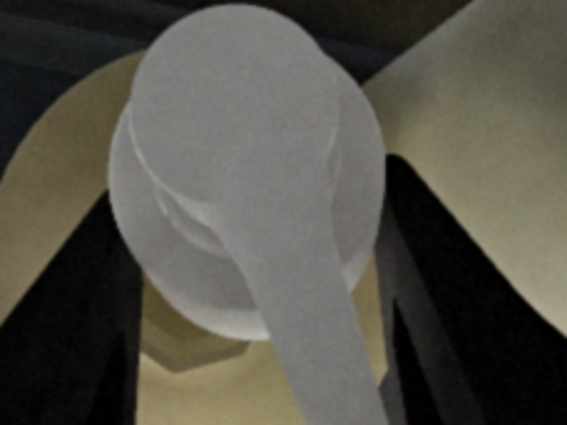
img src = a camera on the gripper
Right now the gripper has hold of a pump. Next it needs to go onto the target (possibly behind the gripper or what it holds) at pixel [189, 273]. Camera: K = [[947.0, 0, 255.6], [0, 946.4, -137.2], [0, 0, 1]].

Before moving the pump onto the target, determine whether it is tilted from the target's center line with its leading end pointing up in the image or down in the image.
Down
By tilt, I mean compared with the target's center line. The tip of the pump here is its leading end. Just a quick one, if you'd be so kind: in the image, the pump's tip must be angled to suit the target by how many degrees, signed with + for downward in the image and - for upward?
-13°
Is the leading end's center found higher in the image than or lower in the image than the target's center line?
Higher
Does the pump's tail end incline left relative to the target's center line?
Yes
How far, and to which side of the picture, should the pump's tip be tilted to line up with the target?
5° to the left
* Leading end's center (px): x=255, y=204
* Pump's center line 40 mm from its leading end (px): x=232, y=98
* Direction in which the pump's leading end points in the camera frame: [0.05, 0.53, 0.85]
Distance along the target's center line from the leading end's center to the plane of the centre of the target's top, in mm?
Hard to tell from nearly end-on: roughly 12 to 27 mm. A look from the side would help.
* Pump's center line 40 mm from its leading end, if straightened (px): x=270, y=211
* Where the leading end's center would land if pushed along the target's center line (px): x=252, y=202
